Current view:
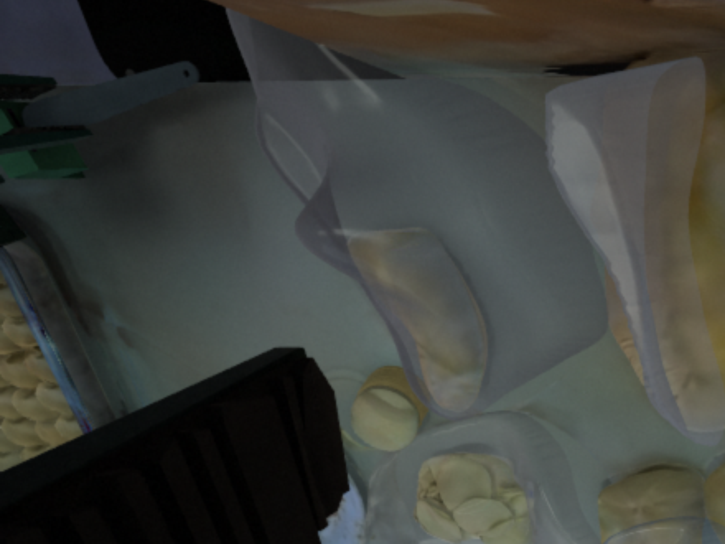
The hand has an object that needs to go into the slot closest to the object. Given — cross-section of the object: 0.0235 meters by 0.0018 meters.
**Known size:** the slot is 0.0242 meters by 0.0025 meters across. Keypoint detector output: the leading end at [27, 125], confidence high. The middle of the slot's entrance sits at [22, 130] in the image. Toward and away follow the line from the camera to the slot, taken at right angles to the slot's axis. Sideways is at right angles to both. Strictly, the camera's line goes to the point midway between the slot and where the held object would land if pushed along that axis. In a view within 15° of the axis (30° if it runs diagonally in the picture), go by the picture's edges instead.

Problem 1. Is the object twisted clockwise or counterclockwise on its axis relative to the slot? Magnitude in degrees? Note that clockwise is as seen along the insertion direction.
clockwise, 0.7°
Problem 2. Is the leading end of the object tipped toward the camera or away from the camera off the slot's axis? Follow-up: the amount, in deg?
toward, 0.9°
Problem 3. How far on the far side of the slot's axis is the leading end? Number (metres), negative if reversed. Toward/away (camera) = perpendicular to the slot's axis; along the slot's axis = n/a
0.0054
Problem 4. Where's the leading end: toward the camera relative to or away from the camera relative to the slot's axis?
away
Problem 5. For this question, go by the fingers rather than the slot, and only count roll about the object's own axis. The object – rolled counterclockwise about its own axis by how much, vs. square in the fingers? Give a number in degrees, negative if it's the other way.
-7.1
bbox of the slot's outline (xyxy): [8, 112, 35, 148]
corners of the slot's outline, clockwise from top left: [8, 112], [12, 112], [35, 148], [31, 148]
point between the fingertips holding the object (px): [61, 111]
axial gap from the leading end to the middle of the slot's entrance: 0.0007 m
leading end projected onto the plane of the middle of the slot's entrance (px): [26, 126]
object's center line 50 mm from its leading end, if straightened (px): [73, 110]
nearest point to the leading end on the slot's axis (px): [22, 130]
